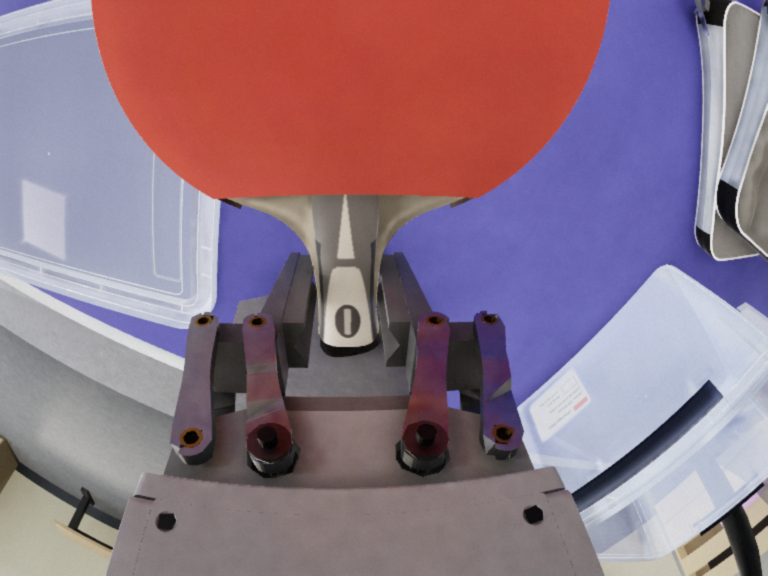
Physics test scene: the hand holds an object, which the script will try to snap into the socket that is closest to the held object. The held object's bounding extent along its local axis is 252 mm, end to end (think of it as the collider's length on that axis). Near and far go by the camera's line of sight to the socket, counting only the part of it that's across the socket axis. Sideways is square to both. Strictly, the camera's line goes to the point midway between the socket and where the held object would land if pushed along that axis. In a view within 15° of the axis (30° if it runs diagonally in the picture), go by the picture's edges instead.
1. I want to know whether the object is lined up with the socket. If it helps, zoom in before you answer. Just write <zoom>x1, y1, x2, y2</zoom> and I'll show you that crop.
<zoom>170, 80, 440, 350</zoom>
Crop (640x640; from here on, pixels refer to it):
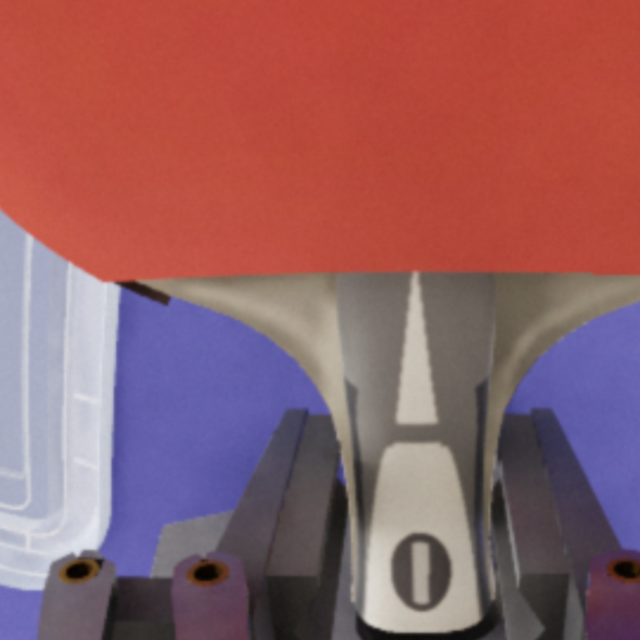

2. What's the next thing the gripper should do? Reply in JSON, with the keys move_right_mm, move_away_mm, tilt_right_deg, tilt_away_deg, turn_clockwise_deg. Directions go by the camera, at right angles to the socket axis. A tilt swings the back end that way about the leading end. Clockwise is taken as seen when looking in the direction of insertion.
{"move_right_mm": 0.1, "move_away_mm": 0.0, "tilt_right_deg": -12, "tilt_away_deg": 12, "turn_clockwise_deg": 0}
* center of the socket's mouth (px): (430, 607)
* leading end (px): (422, 591)
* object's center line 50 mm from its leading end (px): (418, 457)
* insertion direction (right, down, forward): [0.21, 0.69, 0.70]
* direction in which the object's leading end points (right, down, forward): [-0.06, 0.62, 0.78]
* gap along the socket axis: 6.4 mm
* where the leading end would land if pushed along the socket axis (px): (430, 607)
